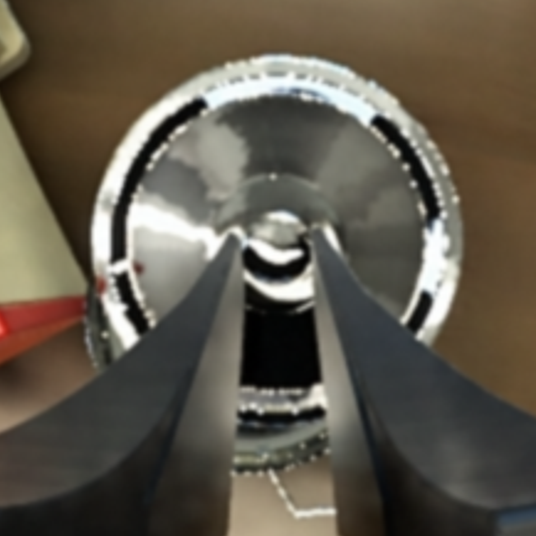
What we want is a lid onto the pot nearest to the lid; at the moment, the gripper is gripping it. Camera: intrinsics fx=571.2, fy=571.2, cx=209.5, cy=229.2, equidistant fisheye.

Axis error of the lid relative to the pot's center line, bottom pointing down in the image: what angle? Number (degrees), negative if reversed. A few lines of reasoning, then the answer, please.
Bottom at (276, 245)
10 mm back along its center line: (276, 249)
If it were straight, that would be at (277, 239)
The difference has a component of 9.0 px down in the image
At about 4.05 px/mm, that's 9.0 / 4.05 = 2.2 mm
Its rear end leans asin(2.2 / 10) = 13° that way, so its bottom points up in the image
=> -13
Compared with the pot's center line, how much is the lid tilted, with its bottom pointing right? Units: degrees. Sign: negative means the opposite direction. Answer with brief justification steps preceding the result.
Bottom at (276, 245)
10 mm back along its center line: (276, 249)
If it were straight, that would be at (277, 239)
The difference has a component of 1.5 px left
At about 4.09 px/mm, that's 1.5 / 4.09 = 0.4 mm
Its rear end leans asin(0.4 / 10) = 2° that way, so its bottom points right
=> 2
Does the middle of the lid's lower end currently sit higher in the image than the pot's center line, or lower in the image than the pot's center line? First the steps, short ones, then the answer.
Bottom at (276, 245), pot at (246, 310)
Gap along the axis ≈ 22.9 mm
Pushed straight on, it lands at (275, 257)
Its miss has a component of 52.9 px up in the image
Scale that way ≈ 3.32 px/mm
Offset = 52.9 / 3.32 = 15.9 mm
=> Higher
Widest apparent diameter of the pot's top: 327 px
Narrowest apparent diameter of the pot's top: 323 px
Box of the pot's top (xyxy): [84, 149, 410, 474]
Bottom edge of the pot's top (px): (246, 475)
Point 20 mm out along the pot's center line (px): (243, 307)
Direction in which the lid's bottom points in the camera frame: [0.13, -0.05, 0.99]
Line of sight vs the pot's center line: 3 deg
